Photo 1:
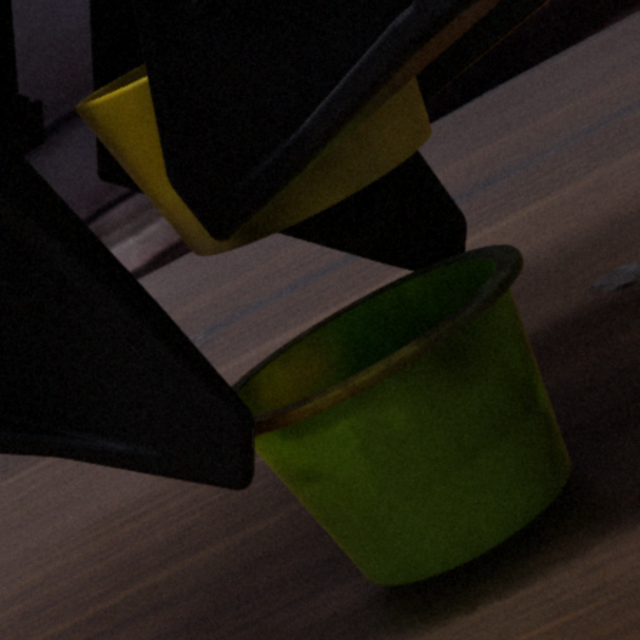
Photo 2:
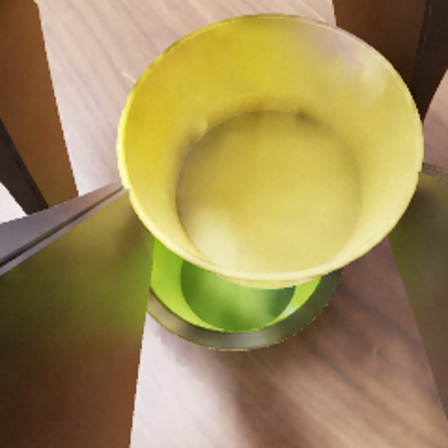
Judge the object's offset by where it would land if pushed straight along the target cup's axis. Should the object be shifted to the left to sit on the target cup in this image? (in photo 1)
Yes

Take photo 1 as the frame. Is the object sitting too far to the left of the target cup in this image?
No

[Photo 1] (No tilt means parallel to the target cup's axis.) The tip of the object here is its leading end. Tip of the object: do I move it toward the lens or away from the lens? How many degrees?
Toward the lens, 3°

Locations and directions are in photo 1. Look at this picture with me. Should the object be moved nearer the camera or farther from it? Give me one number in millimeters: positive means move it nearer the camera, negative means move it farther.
+8 mm
